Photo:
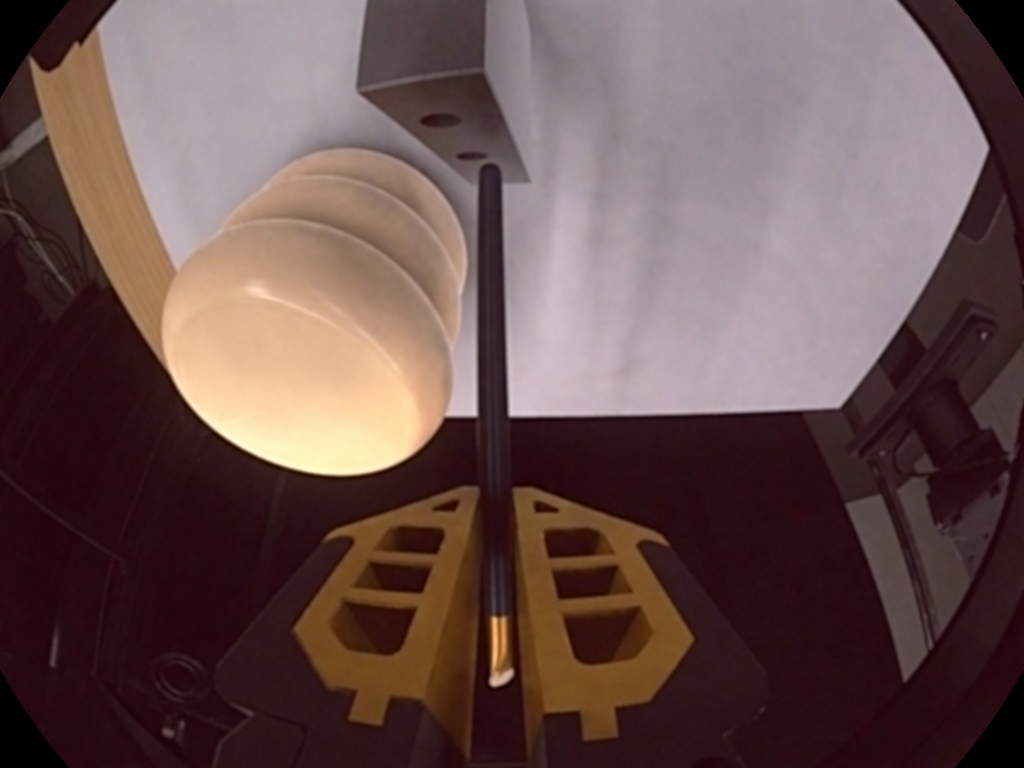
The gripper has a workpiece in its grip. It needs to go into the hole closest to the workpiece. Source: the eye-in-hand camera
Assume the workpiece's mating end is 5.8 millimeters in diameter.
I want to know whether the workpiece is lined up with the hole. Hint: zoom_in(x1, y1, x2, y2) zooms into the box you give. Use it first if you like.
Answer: zoom_in(390, 80, 580, 270)
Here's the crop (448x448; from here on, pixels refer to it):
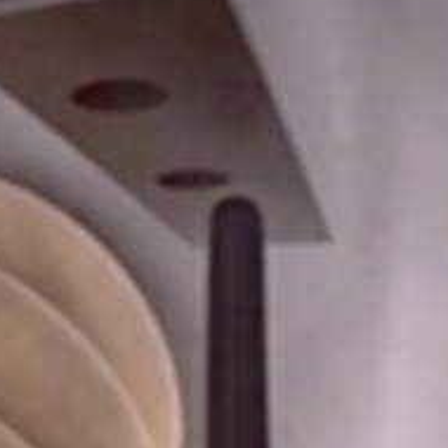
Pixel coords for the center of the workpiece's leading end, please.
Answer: x=236, y=196
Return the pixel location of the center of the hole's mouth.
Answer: x=192, y=180
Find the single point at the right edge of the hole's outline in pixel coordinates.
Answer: x=230, y=179
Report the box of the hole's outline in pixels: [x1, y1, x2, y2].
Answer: [155, 169, 230, 189]
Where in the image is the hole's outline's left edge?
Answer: x=155, y=180
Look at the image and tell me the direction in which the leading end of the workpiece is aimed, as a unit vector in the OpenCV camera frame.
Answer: [0.00, -0.95, -0.32]
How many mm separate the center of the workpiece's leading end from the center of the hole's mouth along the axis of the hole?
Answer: 3.4 mm
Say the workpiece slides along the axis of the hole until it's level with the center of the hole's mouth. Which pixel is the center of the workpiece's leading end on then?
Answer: x=236, y=157
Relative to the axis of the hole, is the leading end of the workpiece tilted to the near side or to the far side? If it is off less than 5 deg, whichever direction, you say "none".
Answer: none
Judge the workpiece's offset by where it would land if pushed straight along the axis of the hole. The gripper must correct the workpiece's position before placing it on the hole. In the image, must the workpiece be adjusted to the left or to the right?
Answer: To the left
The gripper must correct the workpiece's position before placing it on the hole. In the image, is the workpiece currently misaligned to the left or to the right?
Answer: To the right
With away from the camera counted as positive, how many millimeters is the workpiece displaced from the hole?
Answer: -6.5 mm
